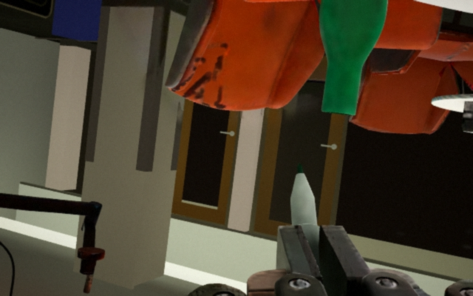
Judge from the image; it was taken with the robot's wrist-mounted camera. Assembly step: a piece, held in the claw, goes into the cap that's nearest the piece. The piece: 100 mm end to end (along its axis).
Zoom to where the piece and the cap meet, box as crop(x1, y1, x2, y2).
crop(260, 70, 430, 240)
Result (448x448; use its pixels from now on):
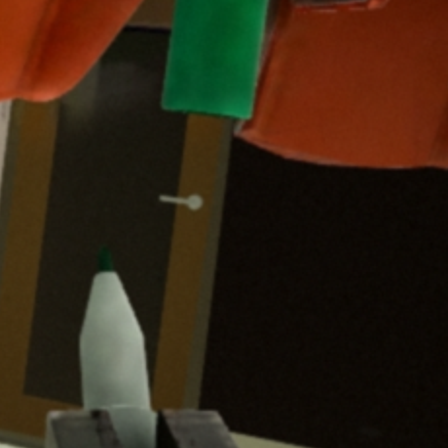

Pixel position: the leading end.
[103, 241]

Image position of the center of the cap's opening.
[205, 113]

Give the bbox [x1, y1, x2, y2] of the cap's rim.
[166, 108, 244, 118]

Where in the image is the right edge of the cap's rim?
[245, 118]

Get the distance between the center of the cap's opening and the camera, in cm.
17.0 cm

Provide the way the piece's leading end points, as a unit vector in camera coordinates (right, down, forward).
[-0.02, -0.89, 0.45]

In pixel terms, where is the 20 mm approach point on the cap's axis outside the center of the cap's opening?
[182, 278]

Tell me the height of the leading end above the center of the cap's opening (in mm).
18.1 mm

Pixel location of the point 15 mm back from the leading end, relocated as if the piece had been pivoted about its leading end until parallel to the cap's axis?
[88, 350]

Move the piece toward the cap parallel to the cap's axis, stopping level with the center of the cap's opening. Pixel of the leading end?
[121, 109]

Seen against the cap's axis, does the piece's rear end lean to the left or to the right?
right

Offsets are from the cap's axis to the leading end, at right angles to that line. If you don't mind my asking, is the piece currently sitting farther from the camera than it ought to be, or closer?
farther

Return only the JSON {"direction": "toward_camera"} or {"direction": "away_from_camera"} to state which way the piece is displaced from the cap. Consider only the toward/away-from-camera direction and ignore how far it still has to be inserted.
{"direction": "away_from_camera"}

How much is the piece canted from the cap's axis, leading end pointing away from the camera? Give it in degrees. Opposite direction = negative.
28

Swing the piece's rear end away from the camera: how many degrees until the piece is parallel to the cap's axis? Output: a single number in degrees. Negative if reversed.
28
